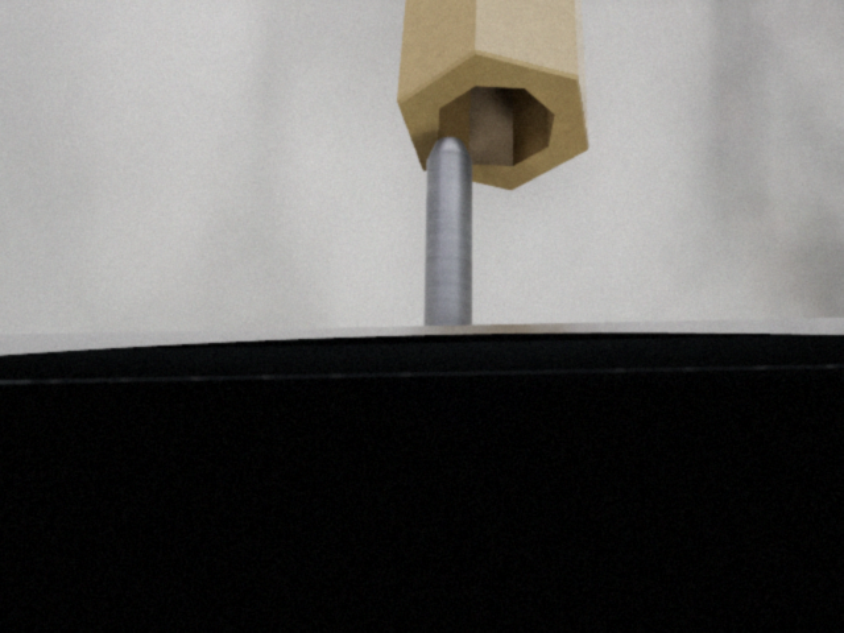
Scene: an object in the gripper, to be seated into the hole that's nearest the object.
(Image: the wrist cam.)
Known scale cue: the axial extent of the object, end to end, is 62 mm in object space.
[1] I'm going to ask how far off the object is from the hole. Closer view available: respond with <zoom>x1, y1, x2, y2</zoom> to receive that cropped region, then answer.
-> <zoom>230, 0, 640, 410</zoom>
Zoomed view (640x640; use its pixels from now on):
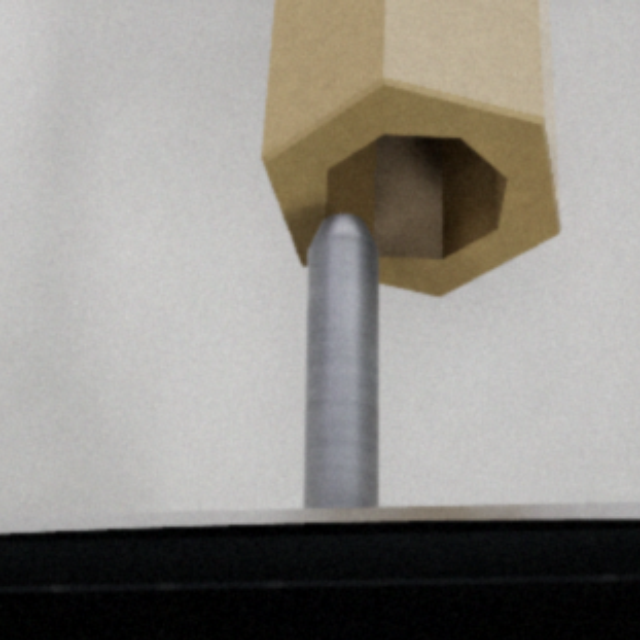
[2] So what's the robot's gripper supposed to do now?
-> Tilt the object's tail end 11 degrees toward the viewer, pivoting on its leading end. Shift the object 6.0 mm to the right. Then push it straight in.
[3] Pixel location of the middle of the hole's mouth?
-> (414, 200)
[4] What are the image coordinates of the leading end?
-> (343, 222)
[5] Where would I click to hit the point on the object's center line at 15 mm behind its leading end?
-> (342, 383)
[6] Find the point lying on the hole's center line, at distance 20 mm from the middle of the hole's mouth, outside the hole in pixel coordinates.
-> (411, 390)
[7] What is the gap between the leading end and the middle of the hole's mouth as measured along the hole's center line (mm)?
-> 2.7
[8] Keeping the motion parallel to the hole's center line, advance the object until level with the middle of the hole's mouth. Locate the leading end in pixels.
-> (344, 198)
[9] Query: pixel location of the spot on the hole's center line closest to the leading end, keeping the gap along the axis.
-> (414, 223)
